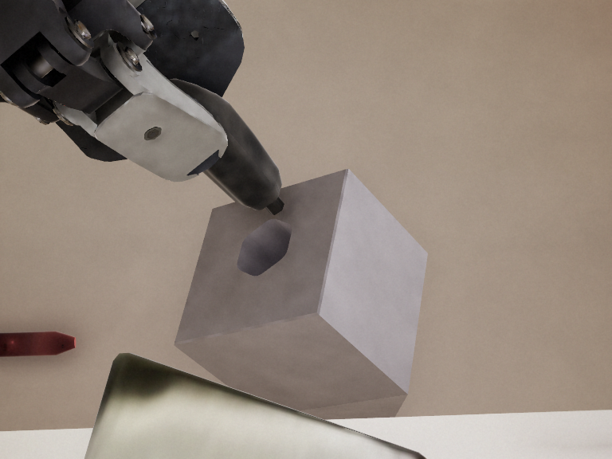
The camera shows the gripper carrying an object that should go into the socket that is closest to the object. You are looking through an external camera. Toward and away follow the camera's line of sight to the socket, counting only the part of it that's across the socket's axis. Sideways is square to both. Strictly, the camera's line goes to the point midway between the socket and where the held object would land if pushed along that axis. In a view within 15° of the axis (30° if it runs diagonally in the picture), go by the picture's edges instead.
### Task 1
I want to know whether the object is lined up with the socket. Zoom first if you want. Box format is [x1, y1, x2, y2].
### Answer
[170, 130, 380, 340]
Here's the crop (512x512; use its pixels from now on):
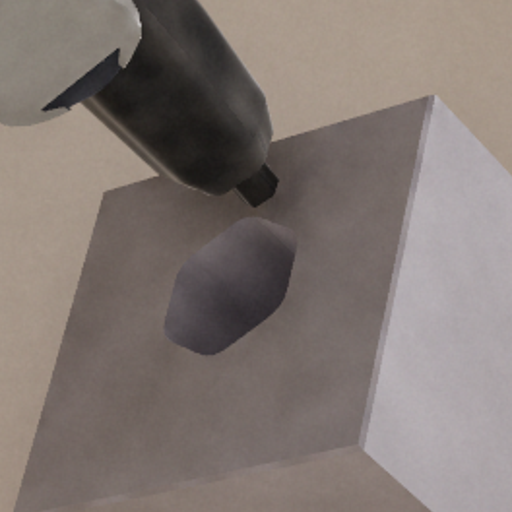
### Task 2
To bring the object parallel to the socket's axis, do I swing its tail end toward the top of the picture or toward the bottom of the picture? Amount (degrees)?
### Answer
down, 4 degrees
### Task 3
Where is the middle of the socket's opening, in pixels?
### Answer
[229, 285]
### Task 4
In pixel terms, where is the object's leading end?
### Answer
[260, 190]
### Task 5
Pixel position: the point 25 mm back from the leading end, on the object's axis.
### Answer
[150, 64]
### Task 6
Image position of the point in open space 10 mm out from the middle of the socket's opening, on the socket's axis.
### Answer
[181, 241]
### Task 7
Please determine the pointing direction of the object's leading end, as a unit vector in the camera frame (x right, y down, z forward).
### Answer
[0.52, 0.60, 0.61]
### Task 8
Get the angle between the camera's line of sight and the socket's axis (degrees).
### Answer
53 degrees
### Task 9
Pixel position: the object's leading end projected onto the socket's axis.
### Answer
[217, 273]
